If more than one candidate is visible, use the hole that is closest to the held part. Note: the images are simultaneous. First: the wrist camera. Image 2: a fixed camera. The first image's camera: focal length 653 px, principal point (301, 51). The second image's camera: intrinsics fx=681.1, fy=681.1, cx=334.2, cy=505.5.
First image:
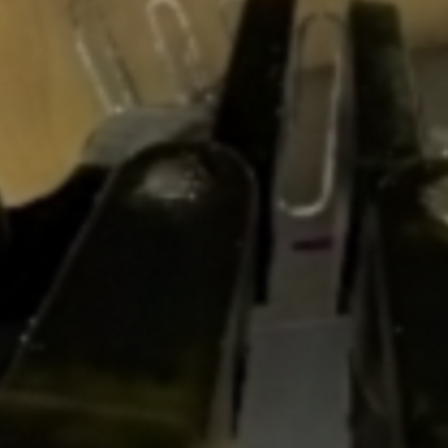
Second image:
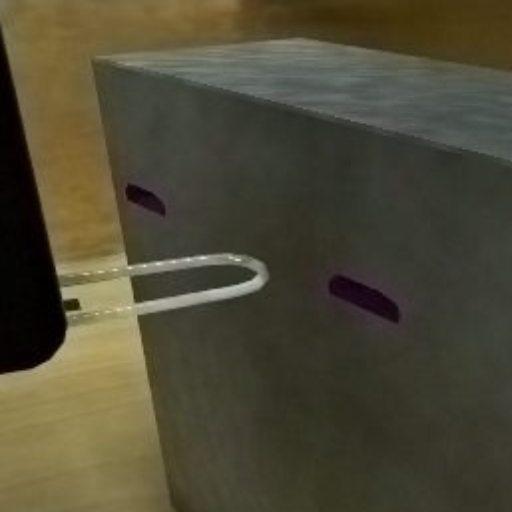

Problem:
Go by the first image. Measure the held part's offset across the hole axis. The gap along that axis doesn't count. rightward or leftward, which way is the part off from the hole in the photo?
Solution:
leftward
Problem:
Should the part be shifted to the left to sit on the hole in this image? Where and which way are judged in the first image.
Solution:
No
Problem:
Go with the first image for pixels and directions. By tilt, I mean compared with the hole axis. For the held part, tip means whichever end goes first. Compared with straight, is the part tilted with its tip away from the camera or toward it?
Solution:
It's tilted with its tip away from the camera.
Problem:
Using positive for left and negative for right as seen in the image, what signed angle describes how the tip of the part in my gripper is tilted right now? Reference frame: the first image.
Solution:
17°
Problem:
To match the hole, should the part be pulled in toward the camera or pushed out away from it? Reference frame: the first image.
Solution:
Pushed out
